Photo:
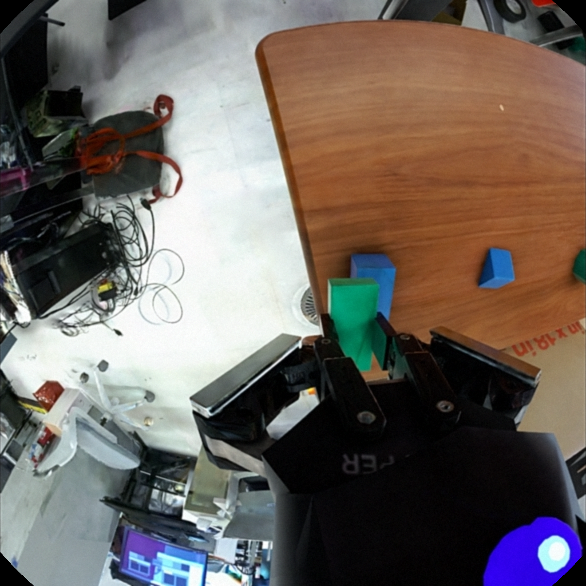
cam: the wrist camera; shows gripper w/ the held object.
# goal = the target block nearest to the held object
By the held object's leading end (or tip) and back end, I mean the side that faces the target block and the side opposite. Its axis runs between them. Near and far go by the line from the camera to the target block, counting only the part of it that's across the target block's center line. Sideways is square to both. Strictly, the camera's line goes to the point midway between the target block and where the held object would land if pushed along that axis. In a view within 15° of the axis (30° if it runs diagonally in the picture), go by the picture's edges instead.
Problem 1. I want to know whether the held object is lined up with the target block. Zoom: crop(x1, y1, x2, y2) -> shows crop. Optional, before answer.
crop(250, 210, 430, 390)
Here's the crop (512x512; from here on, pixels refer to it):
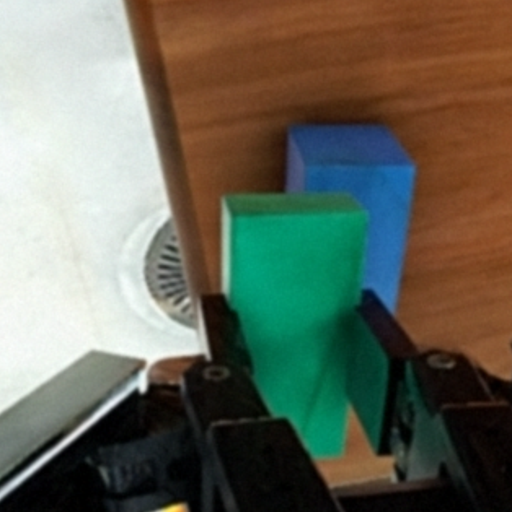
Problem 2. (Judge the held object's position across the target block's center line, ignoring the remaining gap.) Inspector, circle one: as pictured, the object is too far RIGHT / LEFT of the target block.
Left
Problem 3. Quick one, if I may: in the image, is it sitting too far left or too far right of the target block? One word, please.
left
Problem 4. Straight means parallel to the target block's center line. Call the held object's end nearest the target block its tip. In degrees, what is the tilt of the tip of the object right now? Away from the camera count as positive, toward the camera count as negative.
+7°
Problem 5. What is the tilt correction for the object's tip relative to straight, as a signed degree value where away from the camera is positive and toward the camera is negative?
-7°
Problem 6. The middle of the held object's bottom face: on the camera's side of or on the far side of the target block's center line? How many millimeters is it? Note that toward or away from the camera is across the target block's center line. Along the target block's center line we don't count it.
12.9 mm to the camera's side
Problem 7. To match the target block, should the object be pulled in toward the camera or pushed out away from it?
Pushed out
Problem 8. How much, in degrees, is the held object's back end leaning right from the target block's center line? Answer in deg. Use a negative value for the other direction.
+5
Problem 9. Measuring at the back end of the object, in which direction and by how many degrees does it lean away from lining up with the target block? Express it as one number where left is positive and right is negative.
-5°
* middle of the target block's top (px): [351, 267]
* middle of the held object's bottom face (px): [281, 317]
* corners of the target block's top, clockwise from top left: [305, 165], [417, 165], [388, 352], [290, 356]
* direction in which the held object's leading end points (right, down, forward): [0.01, -0.34, 0.94]
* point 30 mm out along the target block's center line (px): [377, 332]
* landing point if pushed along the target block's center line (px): [266, 252]
